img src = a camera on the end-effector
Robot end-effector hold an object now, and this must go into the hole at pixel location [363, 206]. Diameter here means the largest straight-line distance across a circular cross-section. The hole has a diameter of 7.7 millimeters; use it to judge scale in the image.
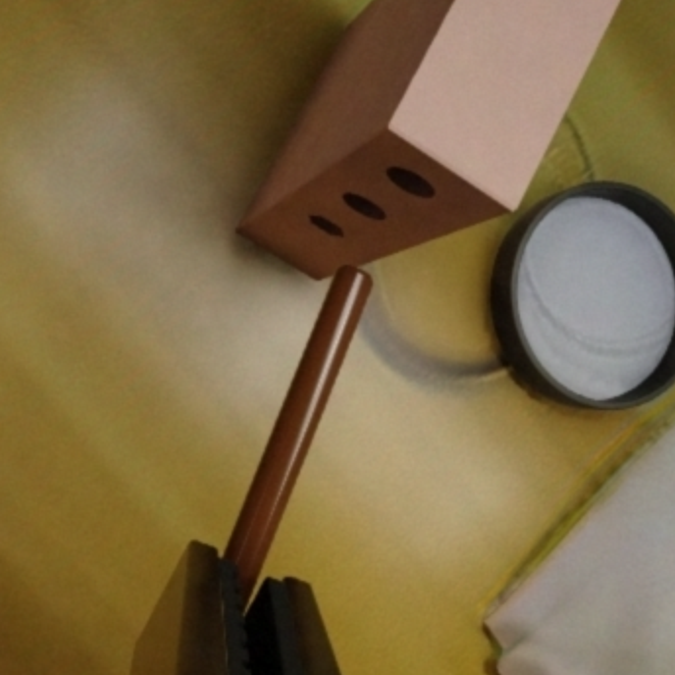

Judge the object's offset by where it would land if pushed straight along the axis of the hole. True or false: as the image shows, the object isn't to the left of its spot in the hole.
True

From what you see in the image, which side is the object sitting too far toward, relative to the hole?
The right

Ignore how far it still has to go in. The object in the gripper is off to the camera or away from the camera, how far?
Away from the camera, 5.5 mm.

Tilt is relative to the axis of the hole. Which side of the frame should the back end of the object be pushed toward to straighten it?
Left

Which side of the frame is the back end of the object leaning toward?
Right

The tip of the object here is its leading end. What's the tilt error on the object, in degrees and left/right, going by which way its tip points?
6° left
